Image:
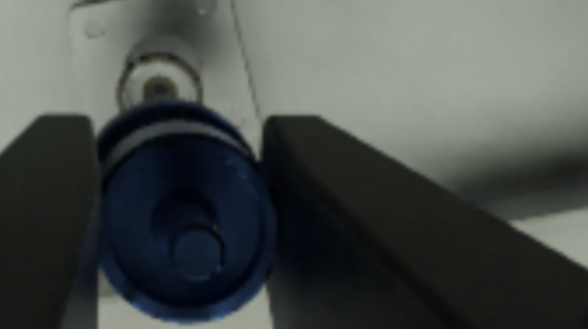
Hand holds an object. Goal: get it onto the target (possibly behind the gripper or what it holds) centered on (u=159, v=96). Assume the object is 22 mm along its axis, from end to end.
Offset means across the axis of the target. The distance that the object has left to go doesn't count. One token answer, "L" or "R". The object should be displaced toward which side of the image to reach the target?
L
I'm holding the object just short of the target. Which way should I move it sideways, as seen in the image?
Left.
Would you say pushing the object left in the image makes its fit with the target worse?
No
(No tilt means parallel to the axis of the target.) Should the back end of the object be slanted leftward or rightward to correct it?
It should be slanted leftward.
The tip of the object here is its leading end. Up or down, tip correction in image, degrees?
Up 3°
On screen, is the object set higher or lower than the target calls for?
lower
